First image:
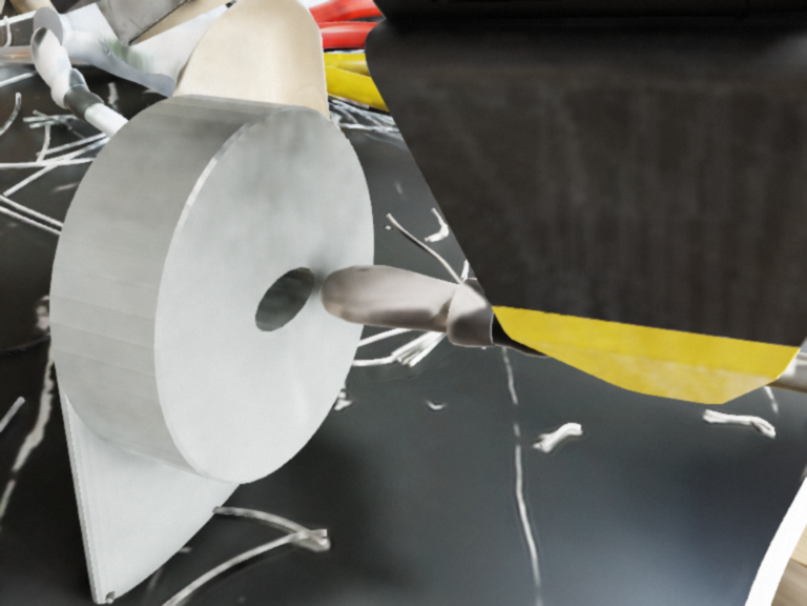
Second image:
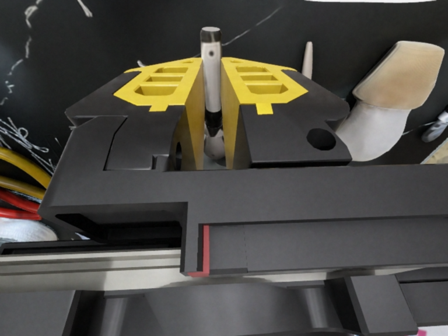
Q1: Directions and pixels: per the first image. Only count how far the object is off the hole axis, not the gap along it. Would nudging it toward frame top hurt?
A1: Yes
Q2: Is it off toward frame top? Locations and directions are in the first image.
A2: Yes
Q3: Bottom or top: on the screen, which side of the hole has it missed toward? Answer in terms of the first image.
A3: top
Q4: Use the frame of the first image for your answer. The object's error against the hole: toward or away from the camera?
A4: Away
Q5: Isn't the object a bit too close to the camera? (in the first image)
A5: No
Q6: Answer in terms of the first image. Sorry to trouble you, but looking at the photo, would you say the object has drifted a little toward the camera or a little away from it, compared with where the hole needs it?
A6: away
